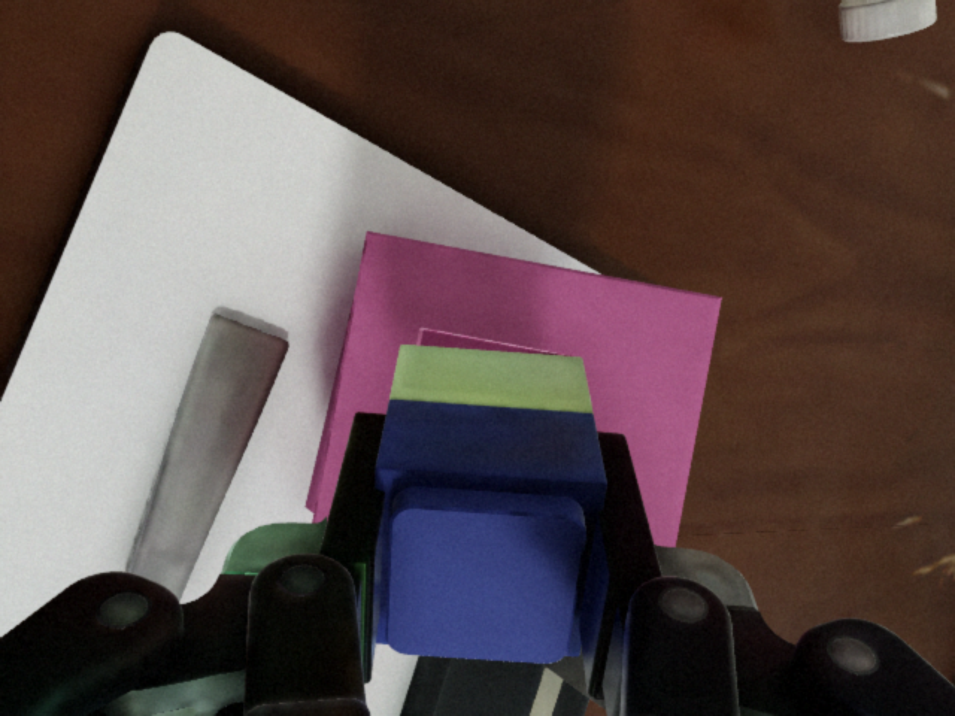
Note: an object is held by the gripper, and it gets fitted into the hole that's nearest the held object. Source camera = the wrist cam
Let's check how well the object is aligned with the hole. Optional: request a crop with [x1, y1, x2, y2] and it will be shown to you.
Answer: [320, 240, 710, 630]
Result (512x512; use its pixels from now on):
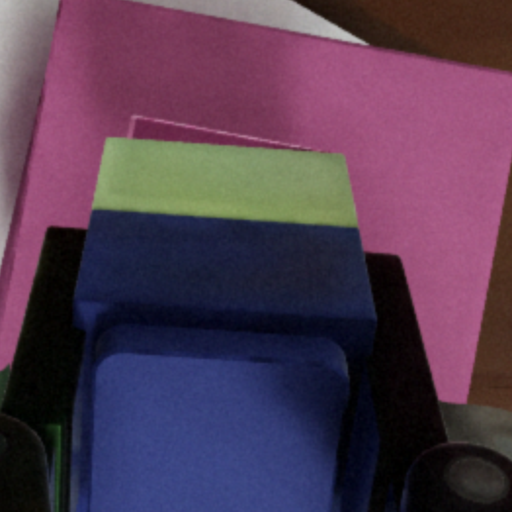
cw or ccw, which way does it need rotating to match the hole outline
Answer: cw
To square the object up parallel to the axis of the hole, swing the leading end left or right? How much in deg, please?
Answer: left, 0.8 degrees
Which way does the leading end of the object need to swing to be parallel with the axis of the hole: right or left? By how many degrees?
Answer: left, 0.8 degrees
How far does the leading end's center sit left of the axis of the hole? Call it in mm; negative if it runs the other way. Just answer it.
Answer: -0.3
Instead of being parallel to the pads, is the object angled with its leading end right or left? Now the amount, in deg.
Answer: right, 0.4 degrees
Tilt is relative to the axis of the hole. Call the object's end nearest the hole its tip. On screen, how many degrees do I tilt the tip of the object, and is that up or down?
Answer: 26.5°, down
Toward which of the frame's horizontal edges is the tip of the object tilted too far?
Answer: Toward the top edge
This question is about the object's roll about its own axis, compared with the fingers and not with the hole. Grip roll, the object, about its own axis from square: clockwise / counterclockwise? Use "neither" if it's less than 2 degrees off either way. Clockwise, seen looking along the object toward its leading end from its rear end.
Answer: neither
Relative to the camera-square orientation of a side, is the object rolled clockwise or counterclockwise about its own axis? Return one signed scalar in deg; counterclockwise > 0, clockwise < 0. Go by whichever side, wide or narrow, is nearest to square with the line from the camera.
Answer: -3.7
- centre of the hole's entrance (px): (213, 234)
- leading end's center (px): (216, 247)
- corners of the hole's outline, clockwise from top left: (131, 114), (333, 152), (295, 355), (93, 317)
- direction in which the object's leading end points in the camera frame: [0.01, -0.44, 0.90]
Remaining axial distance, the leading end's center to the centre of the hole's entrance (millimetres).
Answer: Hard to tell from nearly end-on: about 22 to 42 mm. A side view would settle it.
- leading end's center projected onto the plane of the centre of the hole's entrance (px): (215, 235)
